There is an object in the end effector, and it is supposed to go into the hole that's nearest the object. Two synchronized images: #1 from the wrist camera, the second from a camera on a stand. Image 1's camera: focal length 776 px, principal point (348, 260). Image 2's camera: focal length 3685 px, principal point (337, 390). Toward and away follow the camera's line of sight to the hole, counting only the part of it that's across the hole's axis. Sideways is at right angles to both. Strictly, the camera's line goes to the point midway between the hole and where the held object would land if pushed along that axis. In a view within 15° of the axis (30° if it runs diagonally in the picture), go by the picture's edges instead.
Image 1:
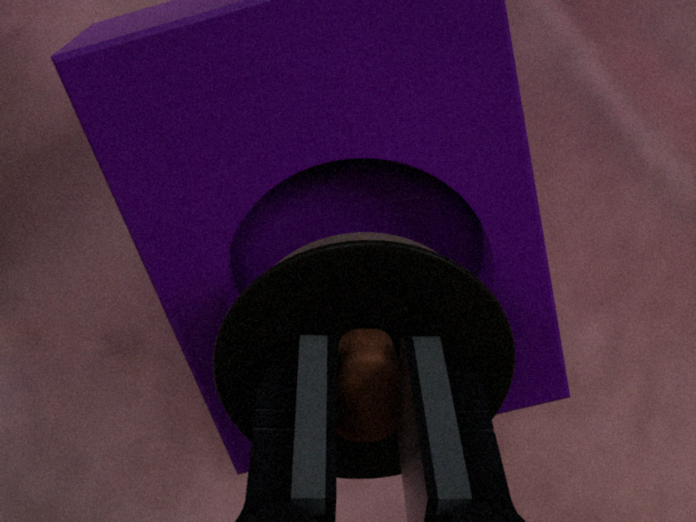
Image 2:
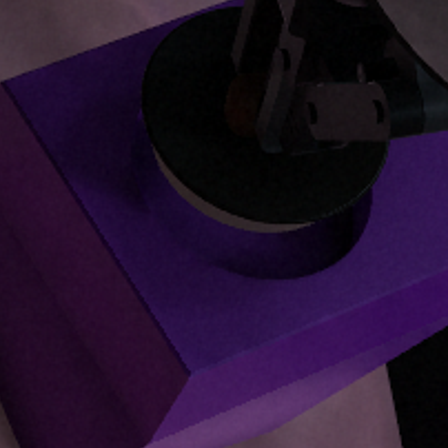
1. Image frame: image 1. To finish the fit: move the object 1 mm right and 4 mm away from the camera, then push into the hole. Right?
Not yet. That move goes the wrong way. Tilt the object's back end 4 deg toward the camera, pivoting on its leading end. Shift the object 1 mm right and 4 mm toward the camera. Then push it straight in.
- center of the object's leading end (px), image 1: (361, 332)
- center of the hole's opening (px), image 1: (359, 285)
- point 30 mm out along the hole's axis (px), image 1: (367, 363)
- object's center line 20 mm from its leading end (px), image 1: (366, 394)
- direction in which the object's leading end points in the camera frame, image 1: [-0.03, -0.52, 0.85]
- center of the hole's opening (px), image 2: (252, 170)
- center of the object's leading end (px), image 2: (252, 143)
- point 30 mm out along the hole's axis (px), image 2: (293, 102)
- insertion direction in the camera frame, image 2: [-0.33, 0.48, 0.81]
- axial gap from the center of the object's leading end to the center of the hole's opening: 13 mm
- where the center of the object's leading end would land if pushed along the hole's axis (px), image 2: (236, 171)
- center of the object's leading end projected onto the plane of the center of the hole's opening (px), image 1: (358, 302)
